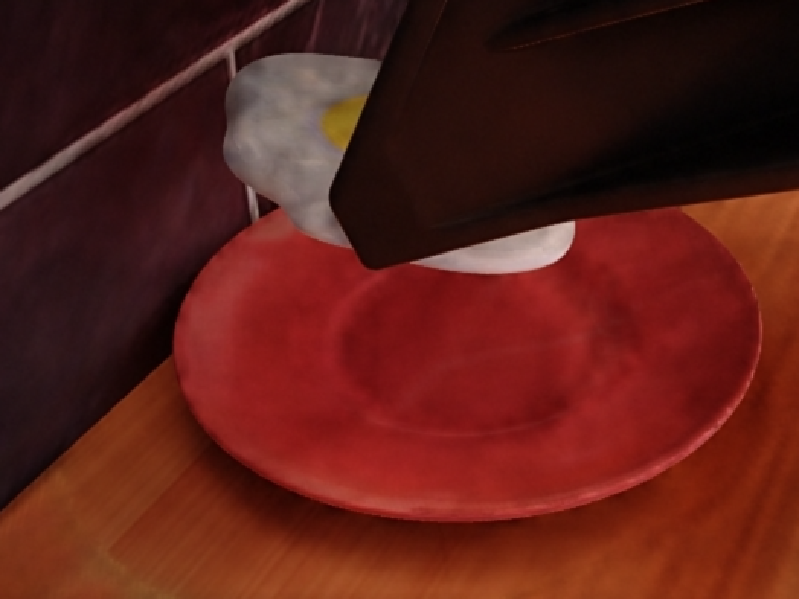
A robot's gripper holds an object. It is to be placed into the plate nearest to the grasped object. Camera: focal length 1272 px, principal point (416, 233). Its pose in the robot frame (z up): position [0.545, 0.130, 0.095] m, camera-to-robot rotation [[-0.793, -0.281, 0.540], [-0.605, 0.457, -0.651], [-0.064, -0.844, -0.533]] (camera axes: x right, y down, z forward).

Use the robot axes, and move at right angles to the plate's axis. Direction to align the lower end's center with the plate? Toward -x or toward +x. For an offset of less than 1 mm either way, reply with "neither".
-x

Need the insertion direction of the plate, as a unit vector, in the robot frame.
[0.00, 0.00, -1.00]

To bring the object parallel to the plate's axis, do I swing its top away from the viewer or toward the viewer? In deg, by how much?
0 degrees

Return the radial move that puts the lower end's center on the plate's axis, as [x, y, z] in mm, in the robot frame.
[-5.2, -10.2, 0.0]

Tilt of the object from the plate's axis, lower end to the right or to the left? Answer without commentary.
Left

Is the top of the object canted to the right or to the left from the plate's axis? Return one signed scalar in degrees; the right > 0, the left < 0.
17

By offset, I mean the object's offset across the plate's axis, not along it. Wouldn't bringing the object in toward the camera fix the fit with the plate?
No

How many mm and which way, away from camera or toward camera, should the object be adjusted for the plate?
4.7 mm away from the camera.

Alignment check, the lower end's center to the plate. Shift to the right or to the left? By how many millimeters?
10.4 mm right
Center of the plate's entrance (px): (467, 300)
